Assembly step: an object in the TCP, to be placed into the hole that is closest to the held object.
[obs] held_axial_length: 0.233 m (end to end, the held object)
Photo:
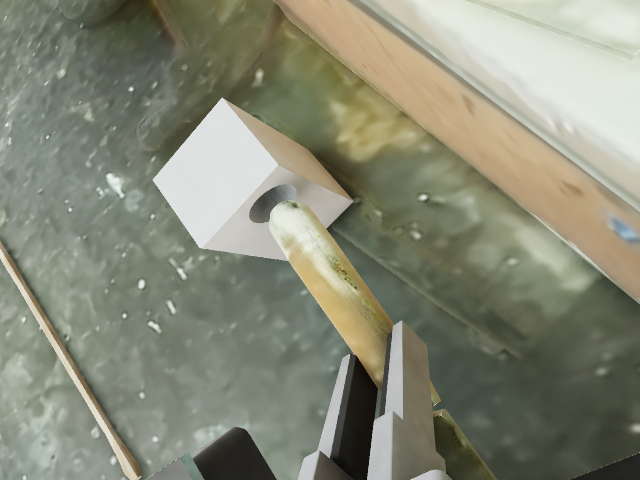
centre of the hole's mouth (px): (273, 204)
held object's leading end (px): (282, 208)
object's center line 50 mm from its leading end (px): (350, 306)
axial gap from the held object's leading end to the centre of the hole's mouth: 5 mm
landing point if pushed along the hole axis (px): (275, 199)

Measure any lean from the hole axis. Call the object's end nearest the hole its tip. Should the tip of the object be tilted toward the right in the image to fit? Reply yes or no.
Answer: no

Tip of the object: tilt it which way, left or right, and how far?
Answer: 3.7° to the left

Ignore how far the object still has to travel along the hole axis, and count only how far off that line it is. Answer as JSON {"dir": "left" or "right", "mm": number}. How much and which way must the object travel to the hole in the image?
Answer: {"dir": "left", "mm": 2}

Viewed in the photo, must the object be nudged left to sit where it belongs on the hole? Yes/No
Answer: Yes

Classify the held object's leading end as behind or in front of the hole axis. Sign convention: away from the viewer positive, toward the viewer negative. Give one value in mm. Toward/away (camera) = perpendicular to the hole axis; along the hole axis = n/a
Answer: -2
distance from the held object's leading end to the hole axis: 3 mm
